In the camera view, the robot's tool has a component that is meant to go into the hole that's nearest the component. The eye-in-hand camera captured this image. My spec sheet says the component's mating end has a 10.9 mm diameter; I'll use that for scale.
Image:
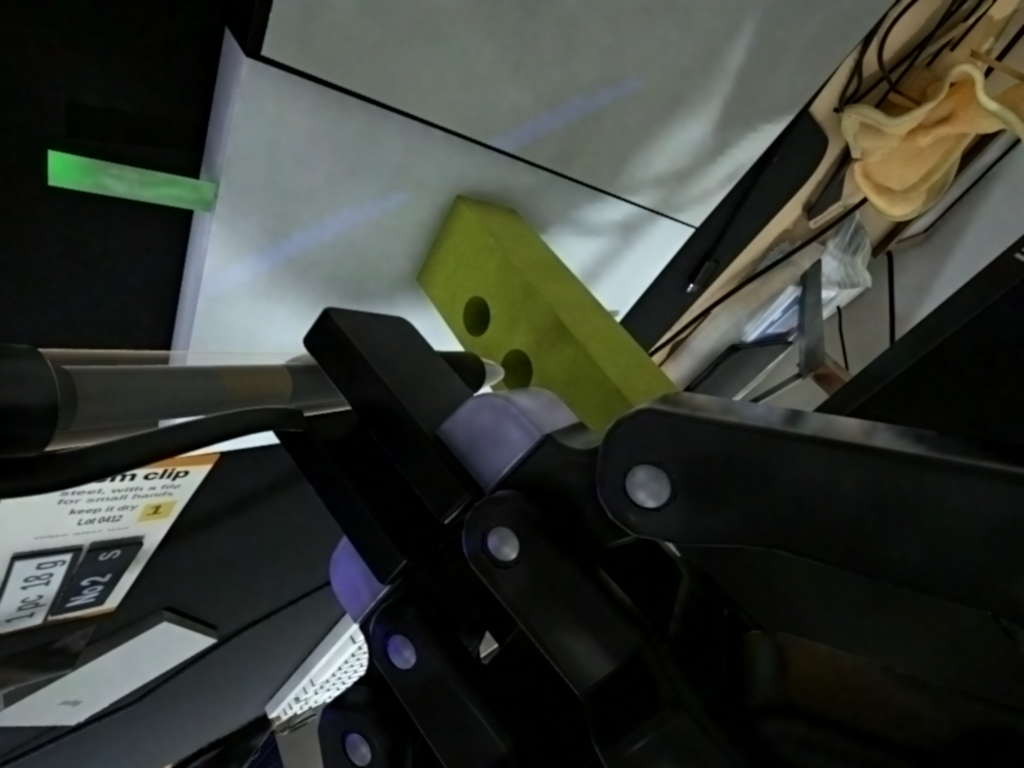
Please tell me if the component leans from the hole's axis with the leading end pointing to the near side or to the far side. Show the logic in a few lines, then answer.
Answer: If it were straight, the component would be seen about 46° from end-on
It's seen about 26° from end-on
Its back end leans 46 - 26 = 20° to the near side, so its leading end points to the far side
So: far side

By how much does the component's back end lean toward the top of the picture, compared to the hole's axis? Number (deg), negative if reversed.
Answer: 1

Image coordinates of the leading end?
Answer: (498, 372)

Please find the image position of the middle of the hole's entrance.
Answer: (516, 370)

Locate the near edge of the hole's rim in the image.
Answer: (532, 369)

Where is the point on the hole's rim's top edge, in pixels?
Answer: (514, 348)

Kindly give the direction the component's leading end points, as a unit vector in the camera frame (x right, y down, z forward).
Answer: [0.42, -0.04, 0.91]

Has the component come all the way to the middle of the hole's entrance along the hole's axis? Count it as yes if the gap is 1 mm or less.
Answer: no

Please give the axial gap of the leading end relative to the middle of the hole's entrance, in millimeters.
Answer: 7.2 mm

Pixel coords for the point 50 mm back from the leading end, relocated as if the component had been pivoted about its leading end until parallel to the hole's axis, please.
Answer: (325, 386)

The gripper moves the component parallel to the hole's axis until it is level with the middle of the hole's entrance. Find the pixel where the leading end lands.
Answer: (516, 371)
